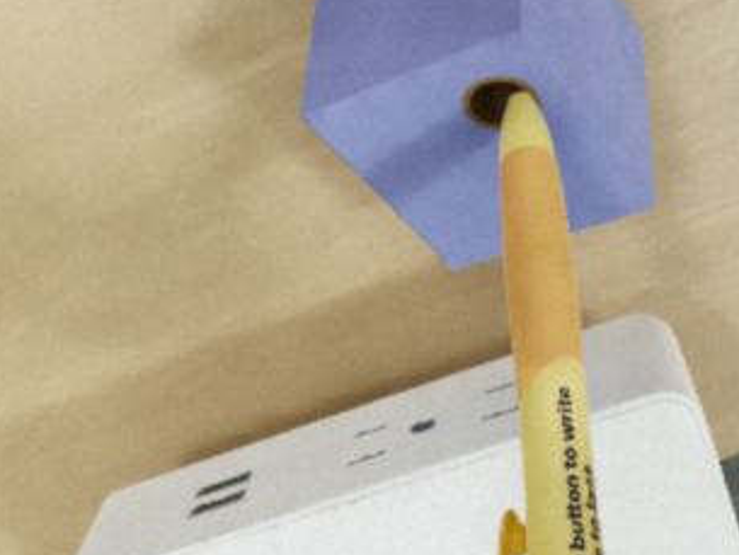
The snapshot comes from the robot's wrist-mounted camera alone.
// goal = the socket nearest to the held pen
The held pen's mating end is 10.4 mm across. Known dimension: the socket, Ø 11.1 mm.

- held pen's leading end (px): [520, 99]
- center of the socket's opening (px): [501, 103]
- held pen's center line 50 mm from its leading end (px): [544, 328]
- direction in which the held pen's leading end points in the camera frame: [0.03, -0.86, 0.51]
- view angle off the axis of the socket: 46°
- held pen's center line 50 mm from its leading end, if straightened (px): [517, 340]
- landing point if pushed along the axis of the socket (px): [520, 92]
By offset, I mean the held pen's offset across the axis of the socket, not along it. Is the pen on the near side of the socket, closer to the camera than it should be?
Yes
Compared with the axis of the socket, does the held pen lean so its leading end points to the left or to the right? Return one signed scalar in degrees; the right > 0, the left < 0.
-5
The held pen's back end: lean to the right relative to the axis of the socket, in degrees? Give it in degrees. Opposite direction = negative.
5
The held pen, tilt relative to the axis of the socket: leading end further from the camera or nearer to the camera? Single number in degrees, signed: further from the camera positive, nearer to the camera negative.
4
